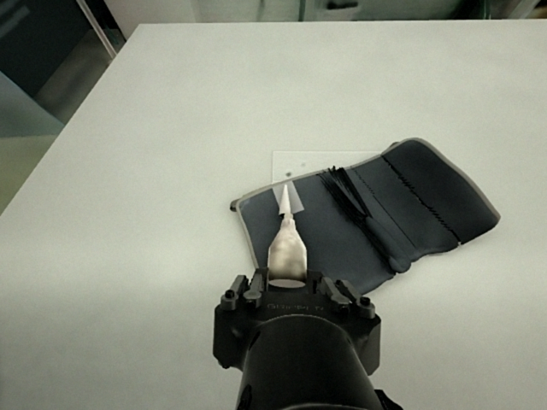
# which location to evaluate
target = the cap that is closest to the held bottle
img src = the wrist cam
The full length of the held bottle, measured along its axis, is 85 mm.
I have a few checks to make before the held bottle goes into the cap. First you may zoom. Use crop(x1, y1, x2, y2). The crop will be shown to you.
crop(220, 170, 320, 270)
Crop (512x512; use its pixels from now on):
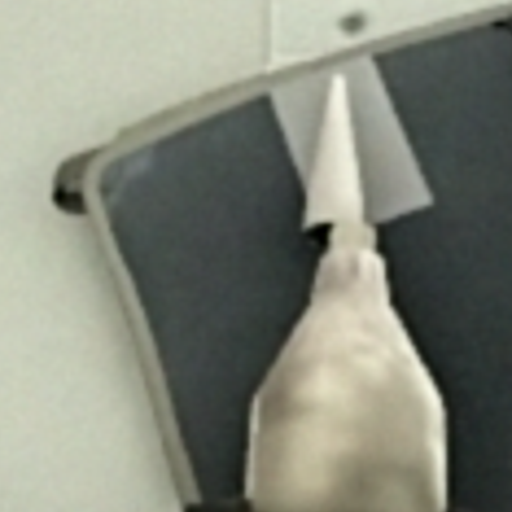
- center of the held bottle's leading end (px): [352, 232]
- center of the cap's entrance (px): [333, 235]
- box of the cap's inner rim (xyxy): [308, 223, 358, 247]
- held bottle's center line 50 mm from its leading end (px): [347, 420]
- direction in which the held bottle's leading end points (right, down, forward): [0.07, -0.83, 0.56]
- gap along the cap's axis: 1.6 mm
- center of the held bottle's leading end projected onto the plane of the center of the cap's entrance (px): [352, 226]
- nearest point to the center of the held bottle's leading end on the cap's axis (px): [333, 241]

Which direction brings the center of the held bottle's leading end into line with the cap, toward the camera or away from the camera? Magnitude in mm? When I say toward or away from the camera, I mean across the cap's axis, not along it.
Hard to tell from this view: probably between 2.0 mm toward and 9.0 mm away. A closer look or another angle would help.

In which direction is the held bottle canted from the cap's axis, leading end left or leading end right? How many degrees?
0°

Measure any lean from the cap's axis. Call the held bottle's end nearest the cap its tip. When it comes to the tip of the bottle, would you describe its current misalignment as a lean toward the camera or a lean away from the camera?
Away

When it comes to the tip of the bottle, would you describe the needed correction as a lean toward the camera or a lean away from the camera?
Toward

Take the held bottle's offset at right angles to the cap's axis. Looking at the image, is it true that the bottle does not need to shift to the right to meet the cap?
Yes
